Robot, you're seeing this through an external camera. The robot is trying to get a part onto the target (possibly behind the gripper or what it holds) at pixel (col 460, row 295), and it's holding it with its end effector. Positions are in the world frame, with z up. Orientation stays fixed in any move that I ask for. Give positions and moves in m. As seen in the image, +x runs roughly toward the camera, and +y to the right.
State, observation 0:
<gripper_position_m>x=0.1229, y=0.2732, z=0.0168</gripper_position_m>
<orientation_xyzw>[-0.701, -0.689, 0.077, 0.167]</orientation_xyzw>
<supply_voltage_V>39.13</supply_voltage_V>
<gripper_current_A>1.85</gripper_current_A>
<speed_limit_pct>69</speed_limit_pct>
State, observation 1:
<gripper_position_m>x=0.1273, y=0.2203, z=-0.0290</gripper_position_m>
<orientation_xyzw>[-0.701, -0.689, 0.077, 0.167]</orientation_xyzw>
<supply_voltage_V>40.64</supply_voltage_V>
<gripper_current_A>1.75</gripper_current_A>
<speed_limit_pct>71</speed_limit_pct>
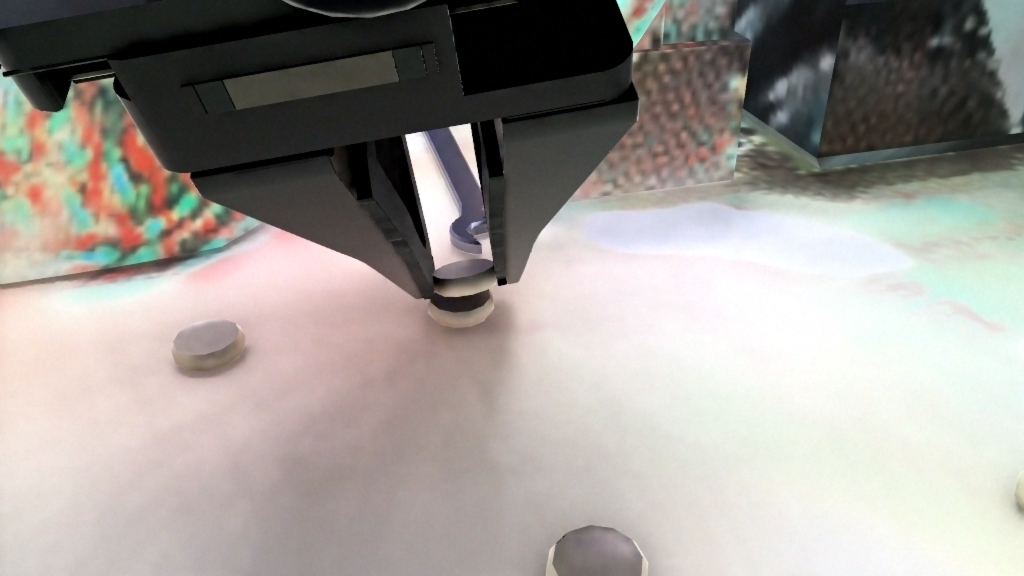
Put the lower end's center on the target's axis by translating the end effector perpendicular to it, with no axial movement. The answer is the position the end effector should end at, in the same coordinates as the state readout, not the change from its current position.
x=0.1254, y=0.2187, z=-0.0290
